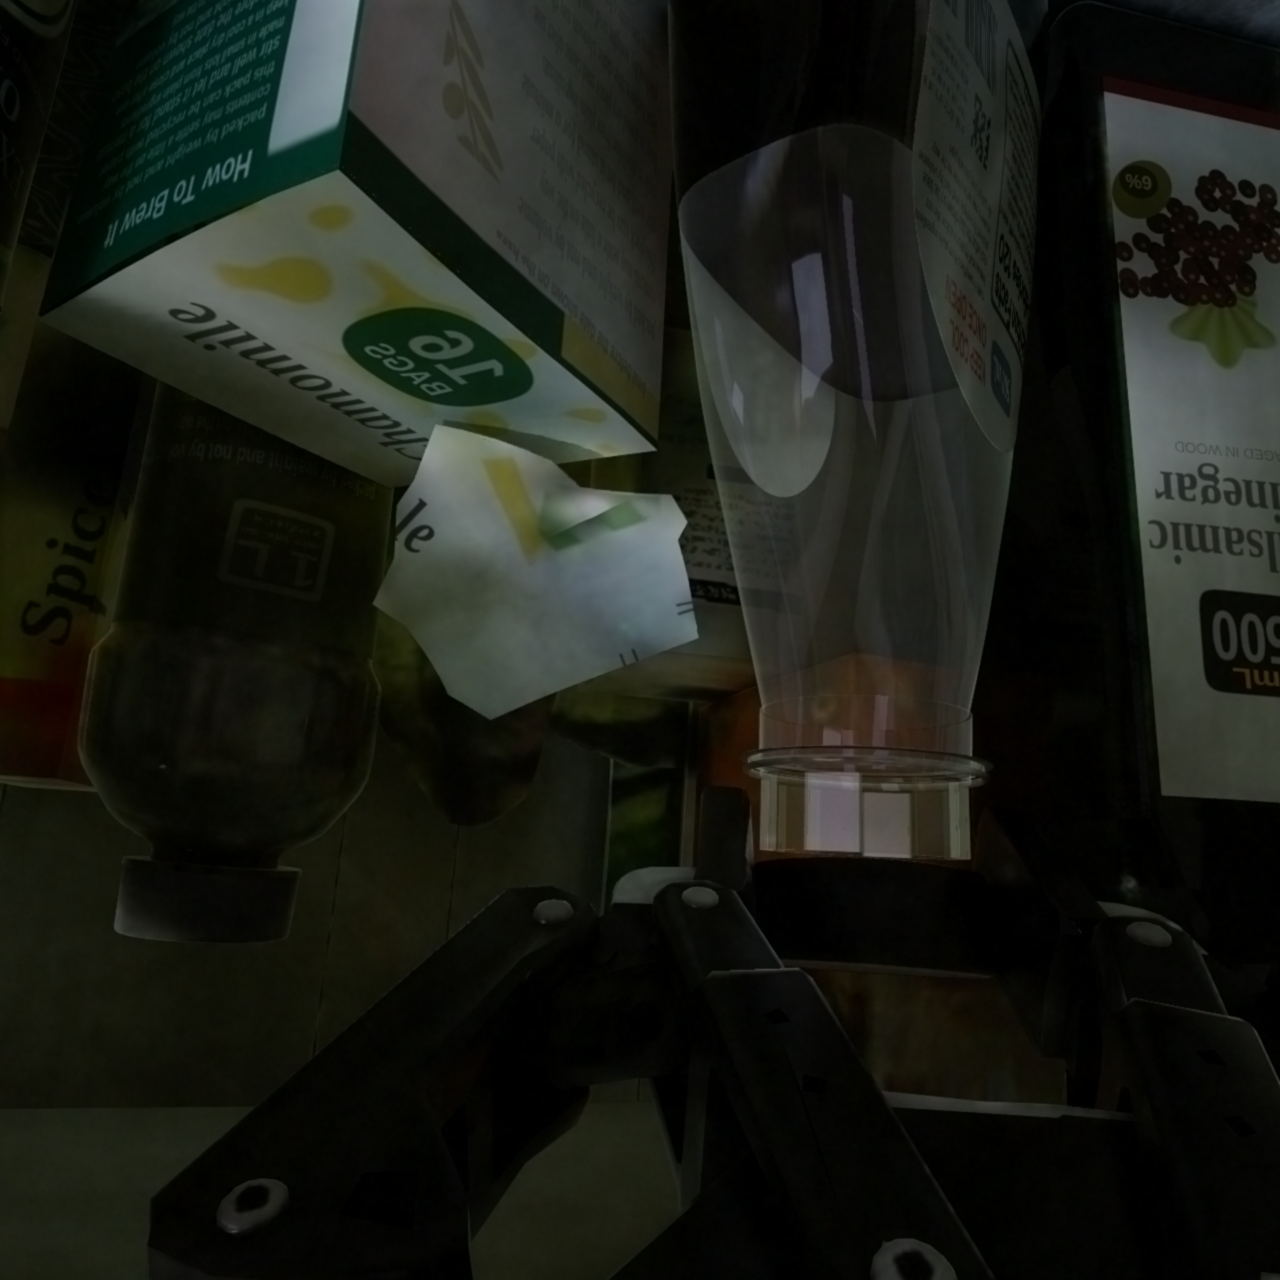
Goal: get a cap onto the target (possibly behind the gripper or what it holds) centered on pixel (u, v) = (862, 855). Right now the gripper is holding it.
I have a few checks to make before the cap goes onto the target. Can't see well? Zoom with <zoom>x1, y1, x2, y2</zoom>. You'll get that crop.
<zoom>670, 740, 1010, 1080</zoom>
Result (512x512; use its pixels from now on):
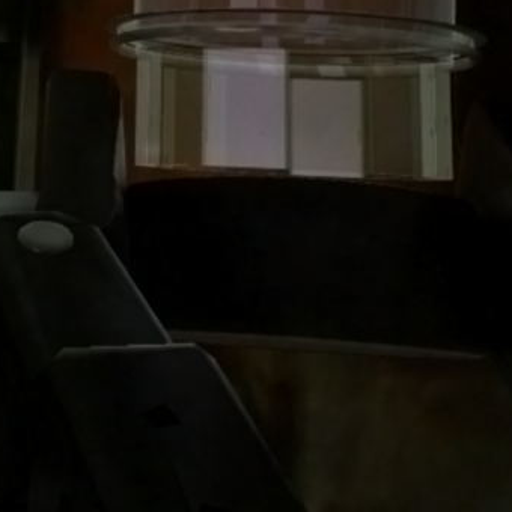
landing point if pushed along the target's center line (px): (291, 175)
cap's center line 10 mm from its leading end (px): (293, 294)
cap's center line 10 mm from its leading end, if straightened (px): (290, 293)
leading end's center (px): (291, 199)

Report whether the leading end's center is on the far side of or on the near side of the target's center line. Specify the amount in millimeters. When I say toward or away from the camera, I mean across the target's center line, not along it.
Unclear from this view: probably between 11 mm to the near side and 17 mm to the far side. A closer look or another angle would help.
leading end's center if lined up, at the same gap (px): (288, 198)

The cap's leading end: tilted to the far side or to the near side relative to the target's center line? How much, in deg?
6.4° to the far side

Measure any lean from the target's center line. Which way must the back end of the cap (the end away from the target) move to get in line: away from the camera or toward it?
Away from the camera
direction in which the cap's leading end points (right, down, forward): [0.06, -0.94, 0.34]
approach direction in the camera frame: [0.06, -0.97, 0.23]
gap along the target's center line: 3 mm
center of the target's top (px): (289, 174)
